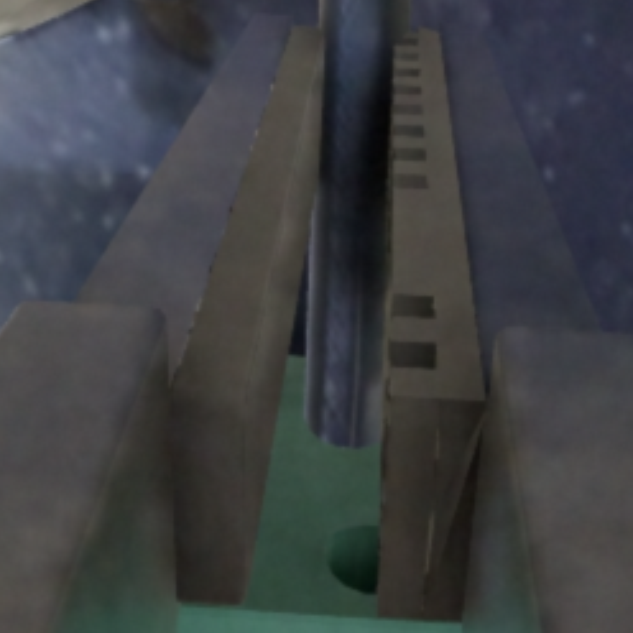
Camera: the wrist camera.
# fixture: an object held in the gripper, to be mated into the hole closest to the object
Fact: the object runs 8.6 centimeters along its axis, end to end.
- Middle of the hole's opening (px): [373, 557]
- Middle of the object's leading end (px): [349, 428]
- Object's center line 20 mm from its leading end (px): [359, 210]
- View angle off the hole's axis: 63°

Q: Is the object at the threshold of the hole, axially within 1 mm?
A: No
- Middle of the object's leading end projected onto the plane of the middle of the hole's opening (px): [342, 555]

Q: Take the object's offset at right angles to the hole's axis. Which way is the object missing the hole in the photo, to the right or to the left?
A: It's missing it to the left.

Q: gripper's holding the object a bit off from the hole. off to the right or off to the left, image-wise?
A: to the left

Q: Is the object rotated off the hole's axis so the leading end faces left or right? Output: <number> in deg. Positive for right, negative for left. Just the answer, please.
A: 1
